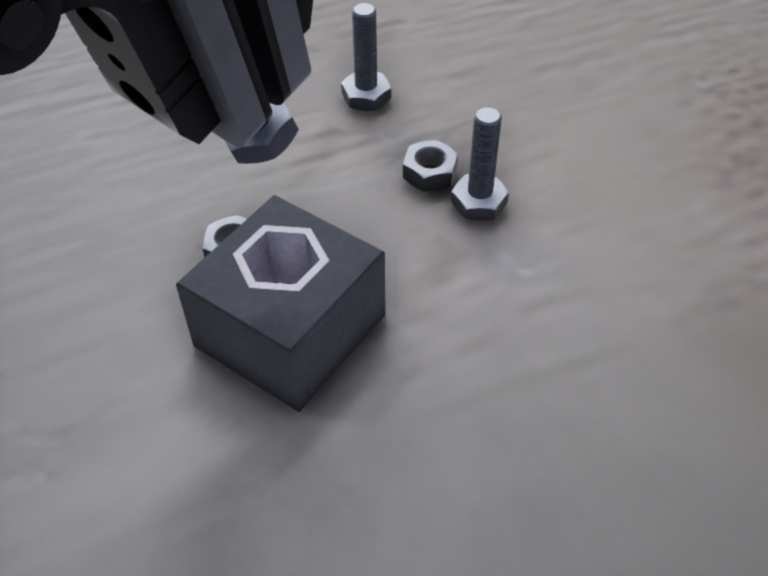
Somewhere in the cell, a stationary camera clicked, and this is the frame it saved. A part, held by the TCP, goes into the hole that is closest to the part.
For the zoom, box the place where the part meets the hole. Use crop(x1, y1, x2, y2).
crop(110, 30, 430, 350)
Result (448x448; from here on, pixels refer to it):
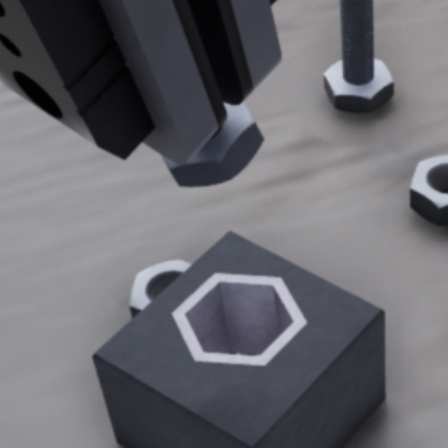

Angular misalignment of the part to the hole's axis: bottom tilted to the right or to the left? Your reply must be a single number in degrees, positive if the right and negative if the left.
16

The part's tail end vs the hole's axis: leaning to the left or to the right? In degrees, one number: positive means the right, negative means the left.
-16

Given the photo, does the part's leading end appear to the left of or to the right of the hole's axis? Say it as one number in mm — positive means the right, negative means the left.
0.0

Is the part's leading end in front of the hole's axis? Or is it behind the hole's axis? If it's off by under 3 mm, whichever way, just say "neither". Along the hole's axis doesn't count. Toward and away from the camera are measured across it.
neither

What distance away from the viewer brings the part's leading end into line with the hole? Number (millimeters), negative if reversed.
-0.4

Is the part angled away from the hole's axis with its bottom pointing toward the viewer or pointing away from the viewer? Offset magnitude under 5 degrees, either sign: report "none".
none
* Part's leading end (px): [214, 149]
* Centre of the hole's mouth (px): [239, 317]
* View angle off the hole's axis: 42 degrees
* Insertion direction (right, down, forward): [0.01, 0.64, 0.77]
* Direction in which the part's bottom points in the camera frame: [0.28, 0.54, 0.80]
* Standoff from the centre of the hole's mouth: 30.2 mm
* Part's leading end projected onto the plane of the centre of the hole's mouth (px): [238, 316]
